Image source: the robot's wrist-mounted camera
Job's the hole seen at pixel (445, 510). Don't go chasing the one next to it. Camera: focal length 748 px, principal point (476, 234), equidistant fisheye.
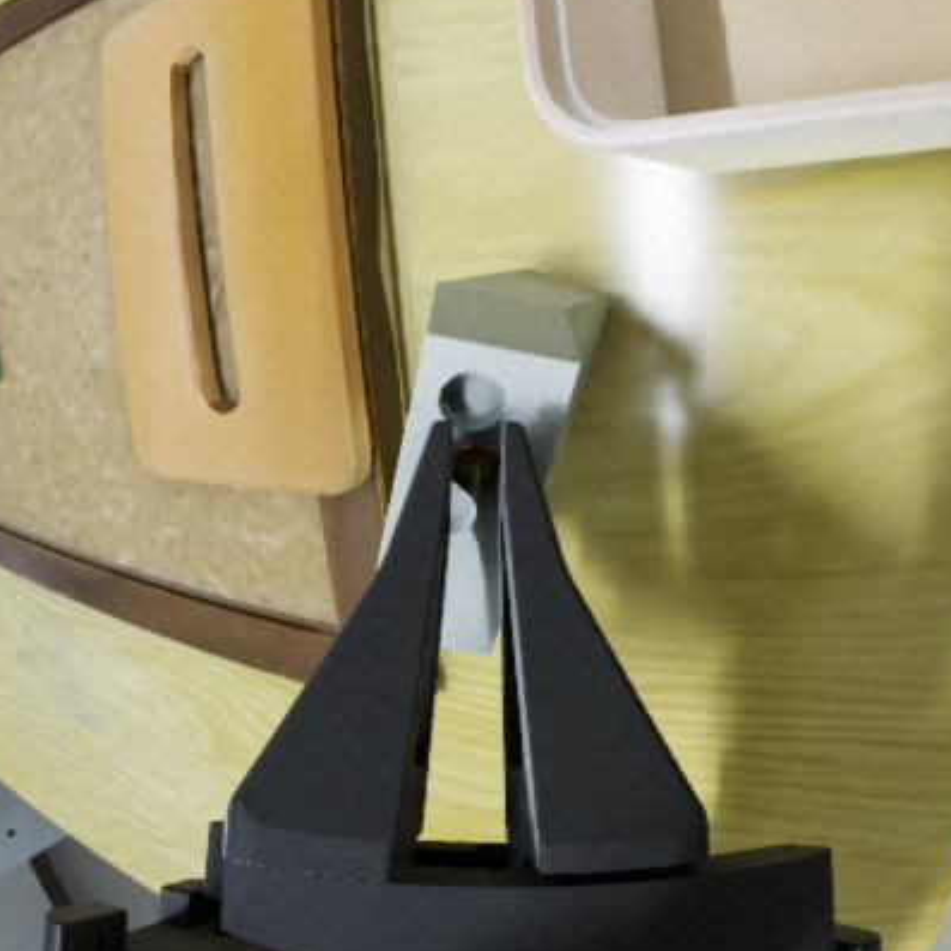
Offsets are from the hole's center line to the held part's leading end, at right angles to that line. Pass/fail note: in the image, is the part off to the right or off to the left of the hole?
Off to the right

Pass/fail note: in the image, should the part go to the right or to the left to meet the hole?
To the left

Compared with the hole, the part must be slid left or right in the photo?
Left

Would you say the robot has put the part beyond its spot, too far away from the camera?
No

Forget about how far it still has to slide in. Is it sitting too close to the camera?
Yes

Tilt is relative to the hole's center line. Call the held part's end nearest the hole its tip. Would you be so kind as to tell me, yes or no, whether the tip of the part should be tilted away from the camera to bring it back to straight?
Yes
